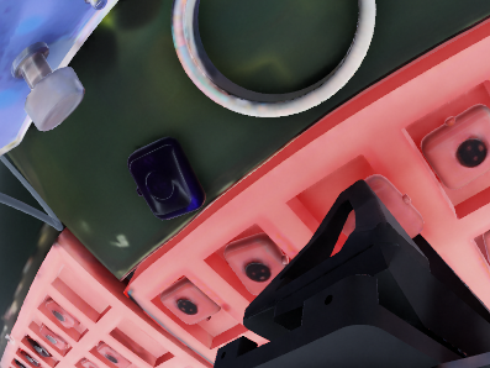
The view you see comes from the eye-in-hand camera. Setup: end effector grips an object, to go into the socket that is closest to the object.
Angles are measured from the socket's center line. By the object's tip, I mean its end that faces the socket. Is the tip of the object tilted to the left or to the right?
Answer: The tip is tilted to the left.
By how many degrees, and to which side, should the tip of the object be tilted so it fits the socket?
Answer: 4° to the right
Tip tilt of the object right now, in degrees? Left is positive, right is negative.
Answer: +4°
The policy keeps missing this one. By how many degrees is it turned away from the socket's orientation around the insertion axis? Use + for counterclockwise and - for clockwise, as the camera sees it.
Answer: 7°
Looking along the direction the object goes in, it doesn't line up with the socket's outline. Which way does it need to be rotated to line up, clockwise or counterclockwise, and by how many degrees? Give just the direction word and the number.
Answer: clockwise 7
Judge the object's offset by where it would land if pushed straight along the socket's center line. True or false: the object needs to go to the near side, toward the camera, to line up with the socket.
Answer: False
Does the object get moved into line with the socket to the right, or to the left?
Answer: left
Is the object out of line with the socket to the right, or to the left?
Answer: right
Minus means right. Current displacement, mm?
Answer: -10.6 mm
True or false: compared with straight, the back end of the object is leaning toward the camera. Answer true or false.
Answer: false
